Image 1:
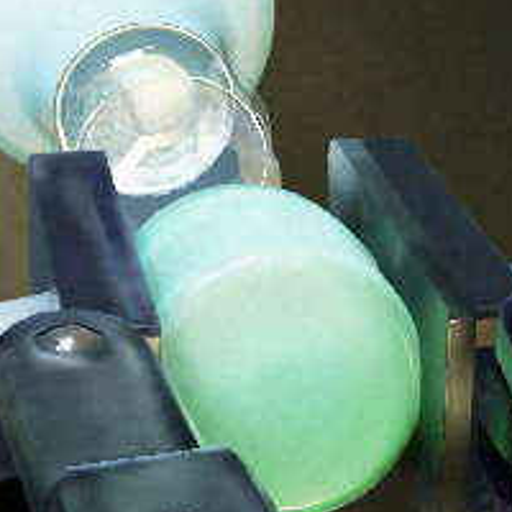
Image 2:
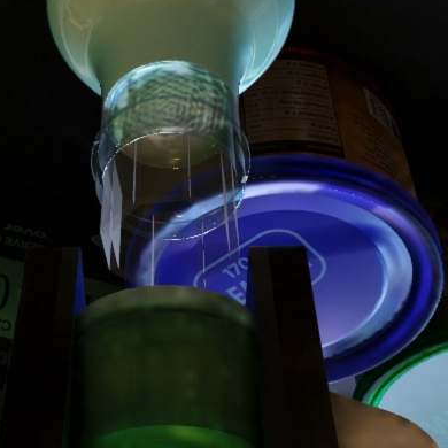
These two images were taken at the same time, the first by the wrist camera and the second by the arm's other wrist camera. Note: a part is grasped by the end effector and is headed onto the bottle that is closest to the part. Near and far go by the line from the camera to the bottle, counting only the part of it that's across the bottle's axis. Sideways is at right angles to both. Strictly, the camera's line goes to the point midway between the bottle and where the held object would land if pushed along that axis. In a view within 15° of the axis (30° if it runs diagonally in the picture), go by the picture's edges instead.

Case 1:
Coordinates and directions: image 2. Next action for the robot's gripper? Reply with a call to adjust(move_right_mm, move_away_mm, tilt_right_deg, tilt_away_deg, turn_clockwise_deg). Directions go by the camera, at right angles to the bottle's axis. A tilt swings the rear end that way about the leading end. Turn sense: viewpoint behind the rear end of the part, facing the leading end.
adjust(0.9, 1.7, -1, -10, 0)
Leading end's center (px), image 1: (237, 315)
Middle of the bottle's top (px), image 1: (191, 215)
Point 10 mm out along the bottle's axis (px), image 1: (209, 256)
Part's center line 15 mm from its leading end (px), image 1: (269, 368)
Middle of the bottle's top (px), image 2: (170, 245)
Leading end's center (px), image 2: (164, 339)
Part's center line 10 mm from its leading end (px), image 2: (166, 408)
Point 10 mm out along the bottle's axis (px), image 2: (170, 295)
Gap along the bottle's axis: 19.5 mm
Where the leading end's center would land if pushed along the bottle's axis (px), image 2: (164, 236)
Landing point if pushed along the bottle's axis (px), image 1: (199, 229)
